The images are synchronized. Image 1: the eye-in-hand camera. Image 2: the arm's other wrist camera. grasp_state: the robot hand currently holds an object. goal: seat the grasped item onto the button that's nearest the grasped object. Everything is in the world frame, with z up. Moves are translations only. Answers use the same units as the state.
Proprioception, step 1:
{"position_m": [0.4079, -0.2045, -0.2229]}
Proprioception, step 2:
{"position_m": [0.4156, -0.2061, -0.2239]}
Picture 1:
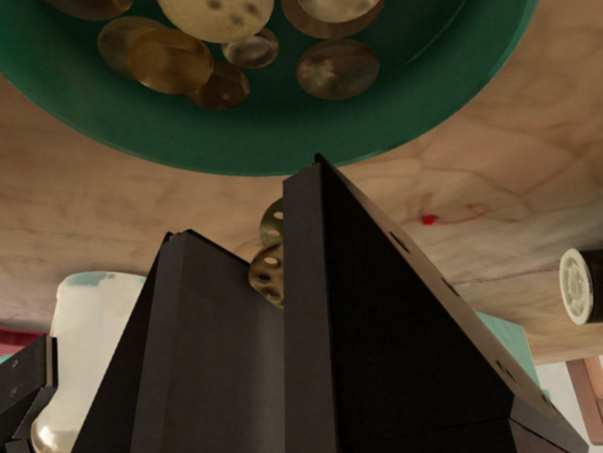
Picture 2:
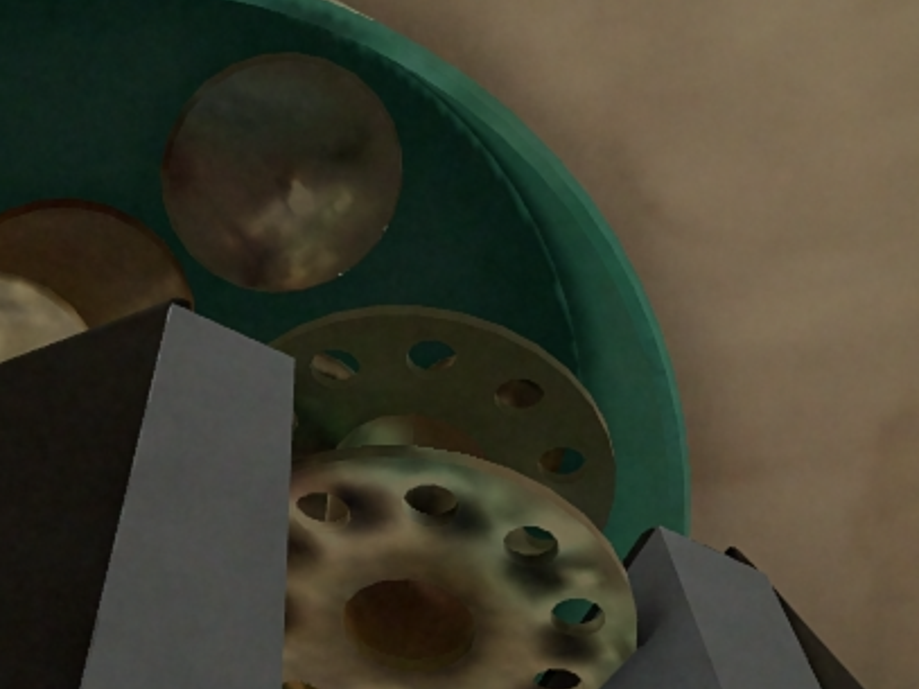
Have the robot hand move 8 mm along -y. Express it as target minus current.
[0.0000, -0.0080, 0.0000]
